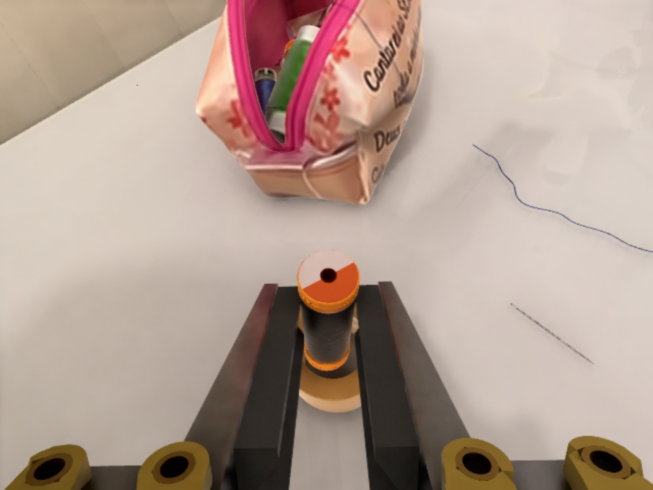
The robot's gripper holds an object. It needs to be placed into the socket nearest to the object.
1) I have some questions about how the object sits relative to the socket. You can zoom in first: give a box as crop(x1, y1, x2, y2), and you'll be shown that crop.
crop(200, 250, 400, 450)
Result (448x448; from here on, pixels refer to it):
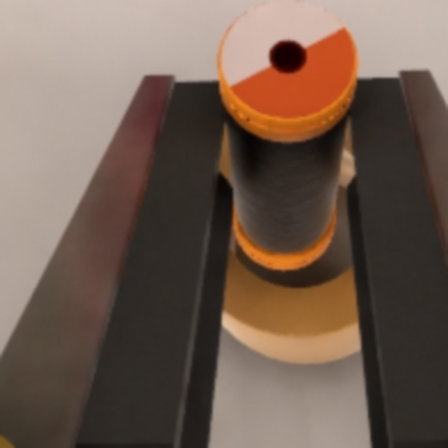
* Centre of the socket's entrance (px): (296, 207)
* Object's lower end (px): (284, 220)
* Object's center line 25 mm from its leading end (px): (285, 163)
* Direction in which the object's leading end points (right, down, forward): [-0.01, 0.55, 0.84]
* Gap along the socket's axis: 2.7 mm
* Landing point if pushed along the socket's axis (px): (285, 225)
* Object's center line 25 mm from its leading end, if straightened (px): (270, 166)
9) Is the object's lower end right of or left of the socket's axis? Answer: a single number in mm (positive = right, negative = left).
-2.7
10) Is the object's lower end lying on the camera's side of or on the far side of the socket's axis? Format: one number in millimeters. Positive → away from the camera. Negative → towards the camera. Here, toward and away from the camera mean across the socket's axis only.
-2.8
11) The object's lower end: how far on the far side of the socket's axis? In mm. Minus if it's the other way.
-2.8
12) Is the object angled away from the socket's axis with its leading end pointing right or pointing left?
Left
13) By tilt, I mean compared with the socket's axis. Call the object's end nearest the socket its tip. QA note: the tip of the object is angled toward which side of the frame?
Left
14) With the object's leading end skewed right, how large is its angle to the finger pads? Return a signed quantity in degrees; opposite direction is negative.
-1.9
